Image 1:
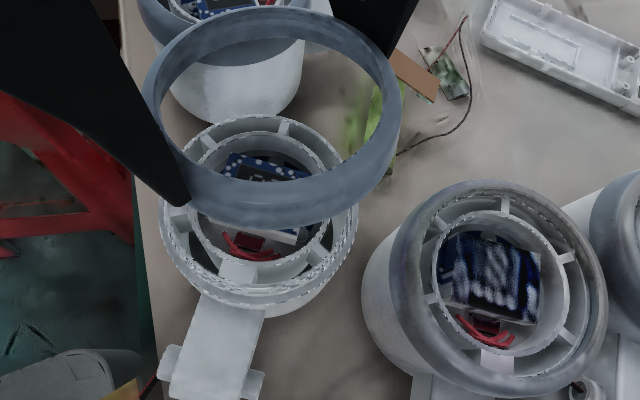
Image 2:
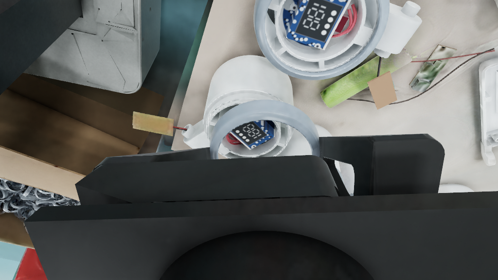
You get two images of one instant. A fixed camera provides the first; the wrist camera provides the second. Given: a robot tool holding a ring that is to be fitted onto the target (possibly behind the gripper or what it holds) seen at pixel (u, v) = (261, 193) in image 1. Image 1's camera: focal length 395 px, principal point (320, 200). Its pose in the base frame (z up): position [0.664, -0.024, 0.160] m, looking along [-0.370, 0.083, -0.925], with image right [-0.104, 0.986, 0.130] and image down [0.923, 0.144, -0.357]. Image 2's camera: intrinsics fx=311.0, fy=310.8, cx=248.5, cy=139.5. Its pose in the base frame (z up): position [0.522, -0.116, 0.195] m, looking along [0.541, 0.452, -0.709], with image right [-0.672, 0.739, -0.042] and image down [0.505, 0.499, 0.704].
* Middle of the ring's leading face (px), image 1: (275, 118)
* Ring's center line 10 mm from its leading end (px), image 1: (273, 88)
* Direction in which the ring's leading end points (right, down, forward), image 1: [-0.04, 0.47, 0.88]
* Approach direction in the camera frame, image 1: [-0.13, 0.36, 0.93]
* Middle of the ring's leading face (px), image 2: (264, 147)
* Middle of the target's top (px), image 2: (247, 135)
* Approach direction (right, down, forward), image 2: [0.04, -0.70, 0.71]
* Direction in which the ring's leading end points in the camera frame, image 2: [0.04, -0.59, 0.81]
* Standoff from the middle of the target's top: 18 mm
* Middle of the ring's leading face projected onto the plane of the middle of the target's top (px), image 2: (264, 125)
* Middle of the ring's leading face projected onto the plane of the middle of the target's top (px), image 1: (273, 152)

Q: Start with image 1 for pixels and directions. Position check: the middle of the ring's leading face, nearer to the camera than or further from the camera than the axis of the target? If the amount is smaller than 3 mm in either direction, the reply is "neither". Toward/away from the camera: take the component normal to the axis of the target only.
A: Further

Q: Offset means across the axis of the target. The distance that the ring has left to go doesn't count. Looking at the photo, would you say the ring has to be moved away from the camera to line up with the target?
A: No

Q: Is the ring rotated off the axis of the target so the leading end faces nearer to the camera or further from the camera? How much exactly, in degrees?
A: Nearer, 7 deg

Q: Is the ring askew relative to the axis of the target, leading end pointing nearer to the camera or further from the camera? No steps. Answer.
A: Nearer

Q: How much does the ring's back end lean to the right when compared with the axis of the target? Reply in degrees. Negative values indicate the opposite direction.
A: -5

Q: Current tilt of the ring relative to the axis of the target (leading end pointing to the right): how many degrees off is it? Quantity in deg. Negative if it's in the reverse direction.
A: 5
